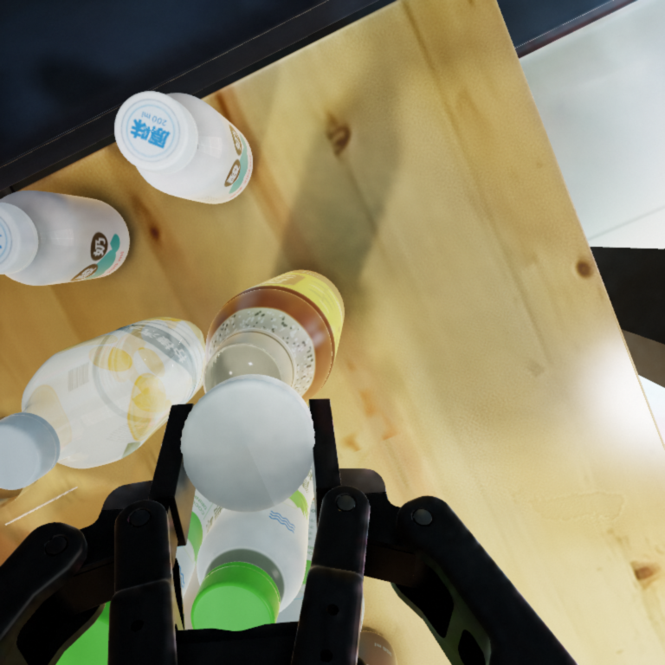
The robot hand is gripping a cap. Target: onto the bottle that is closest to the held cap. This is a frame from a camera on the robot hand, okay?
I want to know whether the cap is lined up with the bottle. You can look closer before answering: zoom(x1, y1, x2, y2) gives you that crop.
zoom(120, 280, 380, 540)
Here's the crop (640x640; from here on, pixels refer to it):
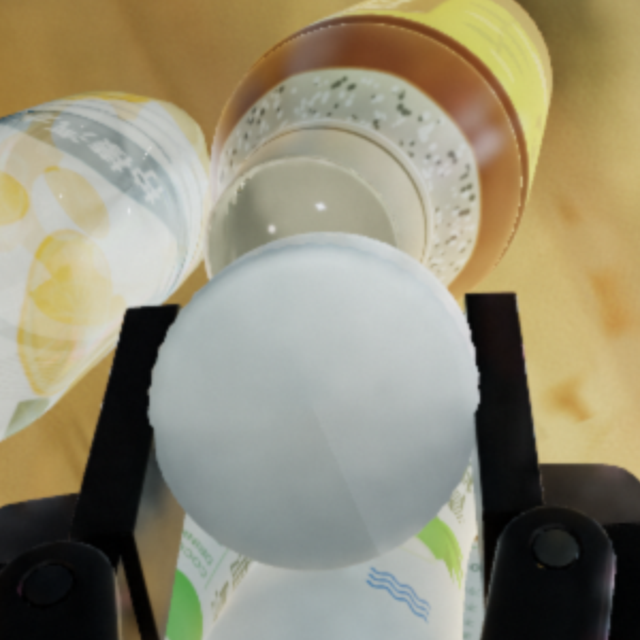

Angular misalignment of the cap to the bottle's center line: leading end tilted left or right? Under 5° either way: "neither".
Left

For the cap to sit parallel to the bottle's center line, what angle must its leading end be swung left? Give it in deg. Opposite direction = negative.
-6

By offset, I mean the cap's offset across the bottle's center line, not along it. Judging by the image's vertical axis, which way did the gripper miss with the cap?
Down

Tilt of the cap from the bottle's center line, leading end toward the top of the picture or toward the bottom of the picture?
Down
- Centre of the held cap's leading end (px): (326, 384)
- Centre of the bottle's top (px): (304, 251)
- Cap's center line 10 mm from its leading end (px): (318, 399)
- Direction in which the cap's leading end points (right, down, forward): [-0.05, 0.01, 1.00]

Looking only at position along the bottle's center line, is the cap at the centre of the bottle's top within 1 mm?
No
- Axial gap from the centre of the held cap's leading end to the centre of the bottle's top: 39 mm
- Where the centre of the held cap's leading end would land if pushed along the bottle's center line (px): (377, 294)
